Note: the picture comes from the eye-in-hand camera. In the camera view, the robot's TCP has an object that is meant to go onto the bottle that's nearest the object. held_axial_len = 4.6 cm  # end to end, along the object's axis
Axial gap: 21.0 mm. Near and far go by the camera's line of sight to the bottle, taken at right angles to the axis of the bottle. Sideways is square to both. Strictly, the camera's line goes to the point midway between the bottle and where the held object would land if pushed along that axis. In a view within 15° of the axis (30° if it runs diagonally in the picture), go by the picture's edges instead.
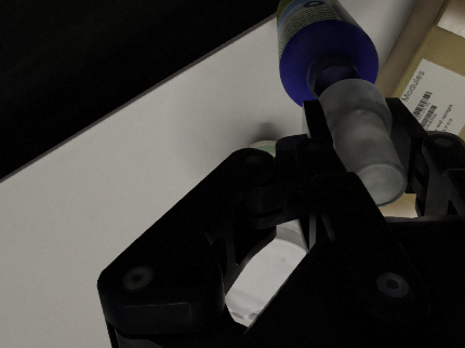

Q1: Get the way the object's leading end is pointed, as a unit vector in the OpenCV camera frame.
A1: [-0.02, -0.48, 0.88]
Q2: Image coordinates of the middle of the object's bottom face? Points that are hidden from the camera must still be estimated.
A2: (349, 109)
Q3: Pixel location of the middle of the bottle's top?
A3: (335, 85)
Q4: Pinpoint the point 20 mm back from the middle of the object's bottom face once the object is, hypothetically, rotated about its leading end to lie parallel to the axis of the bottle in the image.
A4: (360, 132)
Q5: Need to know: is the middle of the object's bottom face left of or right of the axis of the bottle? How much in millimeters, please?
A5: 1.6 mm right
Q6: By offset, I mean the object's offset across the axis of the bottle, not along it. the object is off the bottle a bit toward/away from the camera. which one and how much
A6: away, 2.6 mm
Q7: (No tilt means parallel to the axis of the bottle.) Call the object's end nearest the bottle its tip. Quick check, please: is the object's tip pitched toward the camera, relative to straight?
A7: Yes
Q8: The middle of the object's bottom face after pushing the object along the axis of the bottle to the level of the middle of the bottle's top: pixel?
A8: (341, 89)
